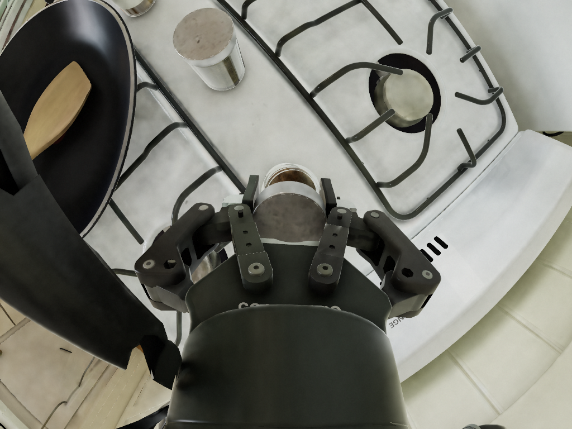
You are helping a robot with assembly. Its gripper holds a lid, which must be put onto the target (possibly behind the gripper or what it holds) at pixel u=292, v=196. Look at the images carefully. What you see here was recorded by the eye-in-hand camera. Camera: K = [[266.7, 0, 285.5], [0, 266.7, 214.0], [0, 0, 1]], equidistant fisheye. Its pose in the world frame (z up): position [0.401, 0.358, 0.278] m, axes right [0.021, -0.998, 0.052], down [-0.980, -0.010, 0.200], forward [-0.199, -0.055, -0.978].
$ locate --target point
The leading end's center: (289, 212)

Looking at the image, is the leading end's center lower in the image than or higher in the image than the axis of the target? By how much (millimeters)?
Lower, 8 mm
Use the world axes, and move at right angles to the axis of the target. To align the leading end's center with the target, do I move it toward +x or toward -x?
+x
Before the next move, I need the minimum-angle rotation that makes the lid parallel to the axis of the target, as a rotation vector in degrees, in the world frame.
[3, 23, 0]
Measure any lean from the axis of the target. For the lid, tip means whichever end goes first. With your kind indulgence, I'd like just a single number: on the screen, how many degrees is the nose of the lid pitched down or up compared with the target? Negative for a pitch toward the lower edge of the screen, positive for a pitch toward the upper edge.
+23°
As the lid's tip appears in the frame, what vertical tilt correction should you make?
Tip tilted down
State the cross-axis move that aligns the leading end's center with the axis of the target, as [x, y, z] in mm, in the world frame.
[8.2, -3.1, 0.0]
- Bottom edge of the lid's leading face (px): (289, 240)
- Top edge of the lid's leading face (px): (289, 180)
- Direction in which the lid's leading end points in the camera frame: [0.02, -0.57, 0.82]
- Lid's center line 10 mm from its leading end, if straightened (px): (290, 215)
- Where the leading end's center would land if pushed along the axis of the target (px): (288, 209)
